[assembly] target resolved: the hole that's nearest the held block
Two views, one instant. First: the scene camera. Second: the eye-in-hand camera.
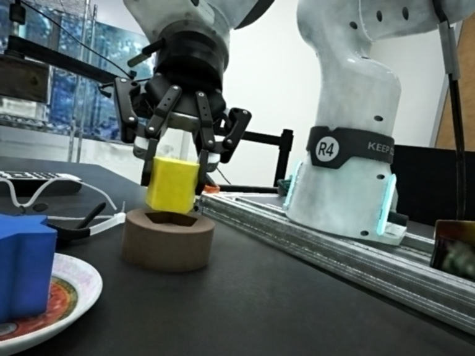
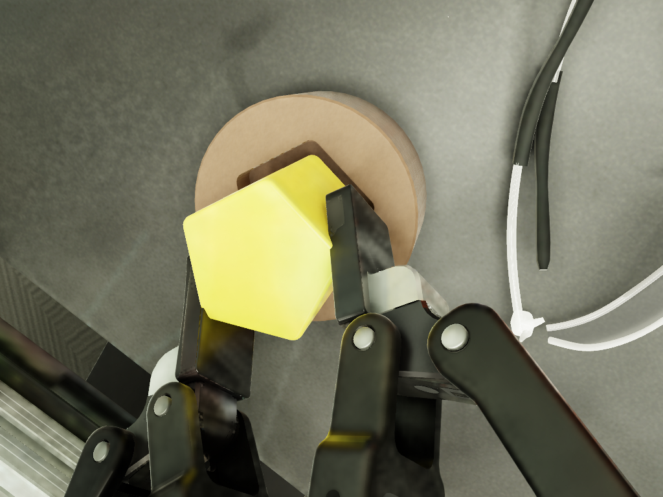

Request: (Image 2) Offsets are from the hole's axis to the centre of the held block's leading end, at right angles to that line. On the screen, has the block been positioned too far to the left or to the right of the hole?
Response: It has been positioned too far to the right.

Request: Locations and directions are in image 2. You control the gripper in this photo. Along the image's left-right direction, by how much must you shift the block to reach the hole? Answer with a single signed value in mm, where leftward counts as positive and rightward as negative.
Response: +3.8 mm
